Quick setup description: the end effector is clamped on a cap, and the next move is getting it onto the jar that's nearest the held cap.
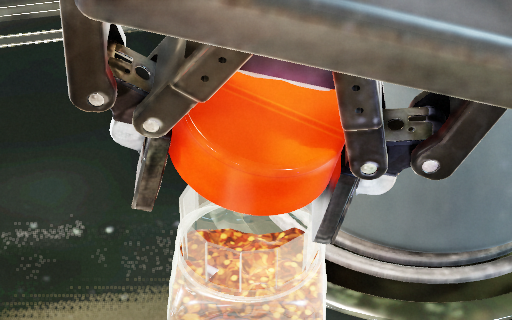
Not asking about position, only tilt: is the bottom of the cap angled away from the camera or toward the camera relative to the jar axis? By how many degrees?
Away, 9 deg

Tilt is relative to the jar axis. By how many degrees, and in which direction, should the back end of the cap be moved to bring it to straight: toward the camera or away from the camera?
9°, away from the camera

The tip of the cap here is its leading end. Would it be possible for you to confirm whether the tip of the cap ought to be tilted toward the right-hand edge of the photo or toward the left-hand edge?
It ought to be tilted toward the right-hand edge.

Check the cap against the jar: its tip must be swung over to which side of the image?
Right

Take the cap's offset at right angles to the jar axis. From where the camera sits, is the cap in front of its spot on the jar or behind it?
in front

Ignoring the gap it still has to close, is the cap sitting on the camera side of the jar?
Yes

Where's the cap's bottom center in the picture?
(251, 147)

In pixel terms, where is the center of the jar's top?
(249, 204)

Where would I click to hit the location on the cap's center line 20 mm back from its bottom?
(264, 107)

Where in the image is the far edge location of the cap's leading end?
(254, 86)

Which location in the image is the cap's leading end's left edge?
(166, 135)

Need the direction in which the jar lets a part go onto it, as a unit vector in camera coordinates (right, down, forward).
[-0.01, 0.76, 0.65]

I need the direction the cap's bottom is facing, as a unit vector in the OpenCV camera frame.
[-0.22, 0.63, 0.74]

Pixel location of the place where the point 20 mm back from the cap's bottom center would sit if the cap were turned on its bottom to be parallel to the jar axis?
(251, 100)

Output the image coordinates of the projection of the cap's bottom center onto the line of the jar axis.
(250, 132)

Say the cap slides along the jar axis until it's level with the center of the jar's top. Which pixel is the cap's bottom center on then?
(250, 220)
